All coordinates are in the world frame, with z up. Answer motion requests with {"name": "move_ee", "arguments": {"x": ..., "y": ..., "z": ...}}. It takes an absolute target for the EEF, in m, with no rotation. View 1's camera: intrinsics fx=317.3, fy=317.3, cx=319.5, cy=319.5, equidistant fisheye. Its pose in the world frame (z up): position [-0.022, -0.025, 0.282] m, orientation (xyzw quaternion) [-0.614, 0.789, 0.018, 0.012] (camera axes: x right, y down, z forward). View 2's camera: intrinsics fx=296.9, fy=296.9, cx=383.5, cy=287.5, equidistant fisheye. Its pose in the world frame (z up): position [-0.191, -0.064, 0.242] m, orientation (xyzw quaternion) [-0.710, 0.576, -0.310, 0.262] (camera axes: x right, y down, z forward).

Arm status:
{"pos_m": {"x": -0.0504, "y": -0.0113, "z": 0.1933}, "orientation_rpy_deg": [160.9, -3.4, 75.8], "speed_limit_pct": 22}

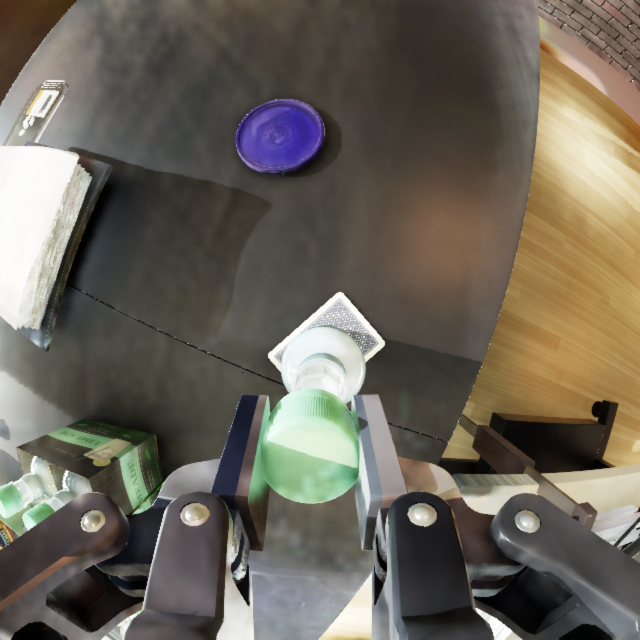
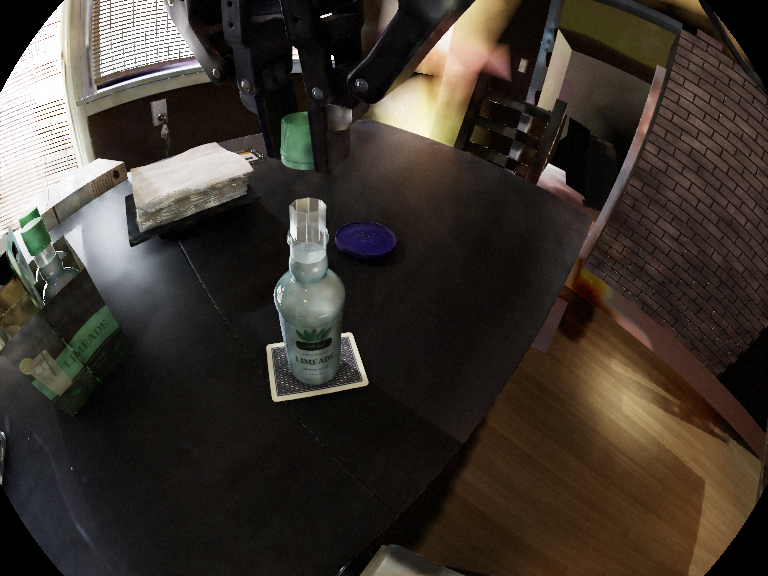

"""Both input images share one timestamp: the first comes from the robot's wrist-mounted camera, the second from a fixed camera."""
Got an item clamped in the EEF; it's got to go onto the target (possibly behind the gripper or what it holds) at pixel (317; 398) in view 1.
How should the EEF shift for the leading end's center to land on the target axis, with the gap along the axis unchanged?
{"name": "move_ee", "arguments": {"x": -0.0491, "y": -0.0122, "z": 0.1933}}
